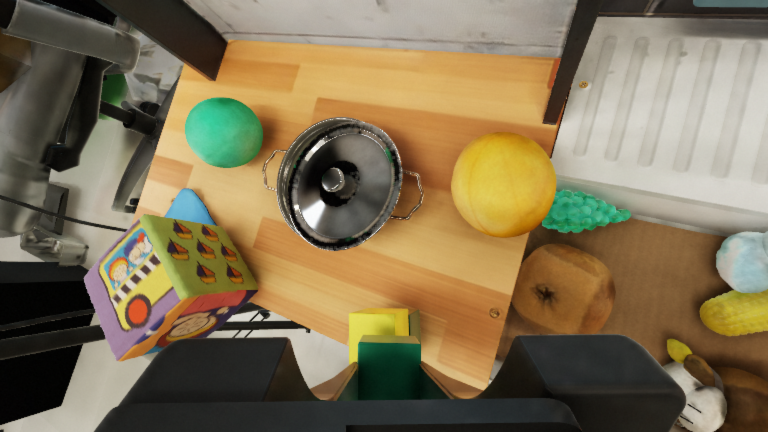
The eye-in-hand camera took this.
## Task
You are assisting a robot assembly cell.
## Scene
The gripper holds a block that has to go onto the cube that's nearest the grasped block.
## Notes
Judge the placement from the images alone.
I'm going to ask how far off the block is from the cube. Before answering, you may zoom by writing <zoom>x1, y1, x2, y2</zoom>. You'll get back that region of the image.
<zoom>330, 280, 480, 430</zoom>
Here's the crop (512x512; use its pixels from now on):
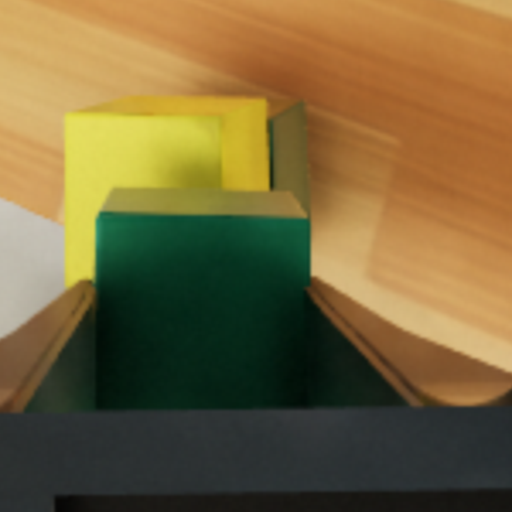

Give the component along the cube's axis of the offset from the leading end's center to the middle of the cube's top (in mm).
8.8 mm

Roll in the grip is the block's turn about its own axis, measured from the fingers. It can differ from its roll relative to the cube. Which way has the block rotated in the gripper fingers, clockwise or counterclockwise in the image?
Clockwise

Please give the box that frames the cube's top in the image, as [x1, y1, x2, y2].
[61, 112, 227, 304]

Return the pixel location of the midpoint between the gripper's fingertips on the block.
(191, 304)

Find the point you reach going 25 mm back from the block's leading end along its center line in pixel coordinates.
(200, 325)

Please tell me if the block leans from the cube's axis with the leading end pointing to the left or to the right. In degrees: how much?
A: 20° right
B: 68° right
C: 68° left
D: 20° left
D

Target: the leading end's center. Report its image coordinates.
(198, 285)

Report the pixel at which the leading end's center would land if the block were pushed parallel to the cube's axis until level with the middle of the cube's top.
(216, 270)

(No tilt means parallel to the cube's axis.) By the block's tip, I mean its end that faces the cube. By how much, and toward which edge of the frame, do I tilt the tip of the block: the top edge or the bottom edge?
5° toward the top edge

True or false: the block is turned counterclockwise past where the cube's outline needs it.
False

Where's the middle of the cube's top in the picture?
(141, 204)

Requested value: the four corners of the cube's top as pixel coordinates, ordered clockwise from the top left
(61, 112), (221, 115), (227, 304), (63, 291)

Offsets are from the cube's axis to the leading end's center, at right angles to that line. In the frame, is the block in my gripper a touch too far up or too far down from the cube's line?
down

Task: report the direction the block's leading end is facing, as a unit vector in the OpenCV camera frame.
[0.00, 0.24, 0.97]

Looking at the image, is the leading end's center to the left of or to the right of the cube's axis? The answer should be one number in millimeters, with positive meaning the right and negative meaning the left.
13.5

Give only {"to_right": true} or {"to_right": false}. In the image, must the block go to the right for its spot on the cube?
{"to_right": false}
